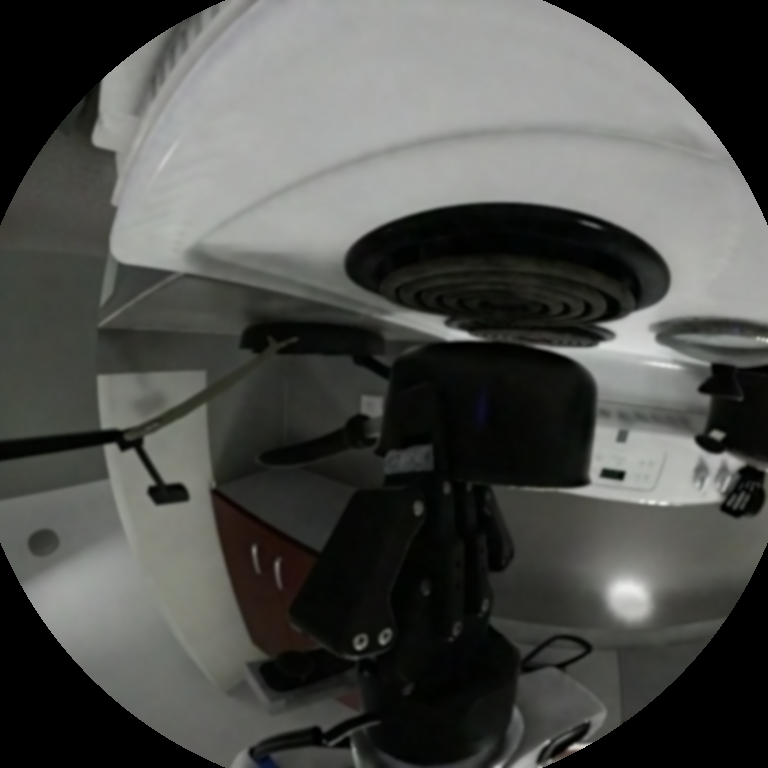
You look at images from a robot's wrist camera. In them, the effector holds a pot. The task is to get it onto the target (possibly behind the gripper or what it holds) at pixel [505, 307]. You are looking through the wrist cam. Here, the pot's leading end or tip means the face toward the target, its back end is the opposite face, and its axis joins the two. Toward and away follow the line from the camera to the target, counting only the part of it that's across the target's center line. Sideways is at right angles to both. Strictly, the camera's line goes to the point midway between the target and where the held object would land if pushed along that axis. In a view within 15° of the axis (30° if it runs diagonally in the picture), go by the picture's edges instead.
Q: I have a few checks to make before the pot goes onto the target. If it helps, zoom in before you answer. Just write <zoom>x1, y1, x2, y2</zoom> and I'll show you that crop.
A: <zoom>270, 140, 720, 590</zoom>
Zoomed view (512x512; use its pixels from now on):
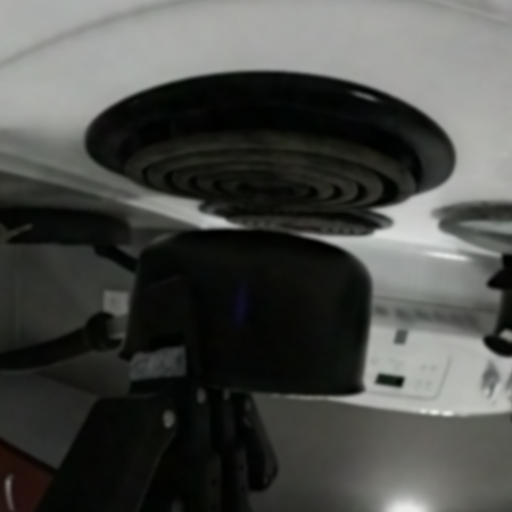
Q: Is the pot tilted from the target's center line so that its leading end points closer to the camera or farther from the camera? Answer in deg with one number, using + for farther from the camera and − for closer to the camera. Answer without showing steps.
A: +14
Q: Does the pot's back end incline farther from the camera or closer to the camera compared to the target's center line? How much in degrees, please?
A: 14° closer
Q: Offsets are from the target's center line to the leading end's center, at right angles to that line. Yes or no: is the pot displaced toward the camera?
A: No
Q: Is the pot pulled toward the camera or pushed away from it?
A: pushed
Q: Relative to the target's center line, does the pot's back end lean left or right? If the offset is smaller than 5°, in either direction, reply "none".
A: none
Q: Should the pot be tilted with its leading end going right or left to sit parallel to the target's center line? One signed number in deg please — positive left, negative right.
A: 0
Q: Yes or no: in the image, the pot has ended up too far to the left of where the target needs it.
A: Yes
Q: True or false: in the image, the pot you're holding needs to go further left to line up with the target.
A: False
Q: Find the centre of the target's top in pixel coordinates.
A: (268, 191)
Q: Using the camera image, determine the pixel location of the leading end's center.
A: (256, 260)
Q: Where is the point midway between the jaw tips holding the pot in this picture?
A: (173, 287)
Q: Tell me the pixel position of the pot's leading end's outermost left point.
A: (156, 252)
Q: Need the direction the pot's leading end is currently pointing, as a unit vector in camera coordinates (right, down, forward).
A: [0.16, -0.98, 0.13]
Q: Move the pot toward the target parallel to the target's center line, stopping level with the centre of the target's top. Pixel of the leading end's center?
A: (260, 195)
